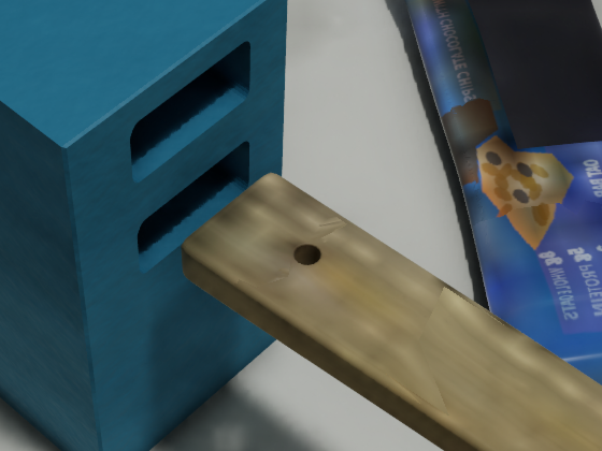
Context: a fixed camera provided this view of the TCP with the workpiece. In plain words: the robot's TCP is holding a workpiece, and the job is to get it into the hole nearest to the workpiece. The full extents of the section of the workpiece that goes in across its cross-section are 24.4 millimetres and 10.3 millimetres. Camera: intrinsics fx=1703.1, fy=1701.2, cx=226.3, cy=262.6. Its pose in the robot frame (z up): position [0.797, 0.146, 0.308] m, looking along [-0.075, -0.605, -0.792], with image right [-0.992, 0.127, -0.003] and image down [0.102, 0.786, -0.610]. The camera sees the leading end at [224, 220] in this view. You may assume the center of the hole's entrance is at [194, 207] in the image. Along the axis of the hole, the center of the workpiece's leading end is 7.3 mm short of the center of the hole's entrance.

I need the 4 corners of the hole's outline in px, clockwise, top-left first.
[136, 226], [249, 137], [249, 189], [140, 277]
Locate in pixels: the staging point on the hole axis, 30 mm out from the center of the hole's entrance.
[316, 298]
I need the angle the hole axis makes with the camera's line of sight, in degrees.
63 degrees
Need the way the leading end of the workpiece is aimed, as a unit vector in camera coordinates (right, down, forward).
[-0.73, -0.52, 0.44]
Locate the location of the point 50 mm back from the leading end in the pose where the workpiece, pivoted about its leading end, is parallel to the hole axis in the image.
[439, 380]
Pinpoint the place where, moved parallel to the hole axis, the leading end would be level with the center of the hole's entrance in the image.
[195, 199]
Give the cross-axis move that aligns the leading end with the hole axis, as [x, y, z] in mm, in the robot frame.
[0.1, 0.1, -2.2]
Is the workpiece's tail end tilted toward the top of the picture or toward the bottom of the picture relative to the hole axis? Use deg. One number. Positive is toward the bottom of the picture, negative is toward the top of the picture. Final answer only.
-2
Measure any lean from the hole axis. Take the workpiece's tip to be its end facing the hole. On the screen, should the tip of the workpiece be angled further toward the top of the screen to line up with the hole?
Yes
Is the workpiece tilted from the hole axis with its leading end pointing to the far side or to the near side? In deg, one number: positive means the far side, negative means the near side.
1
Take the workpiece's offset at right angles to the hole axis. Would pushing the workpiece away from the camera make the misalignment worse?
No
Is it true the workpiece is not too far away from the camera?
Yes
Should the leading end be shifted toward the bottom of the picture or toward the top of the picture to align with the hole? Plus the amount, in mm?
Down, 1.2 mm
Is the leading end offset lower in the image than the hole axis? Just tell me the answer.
No
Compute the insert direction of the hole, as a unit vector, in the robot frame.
[0.63, -0.78, 0.00]
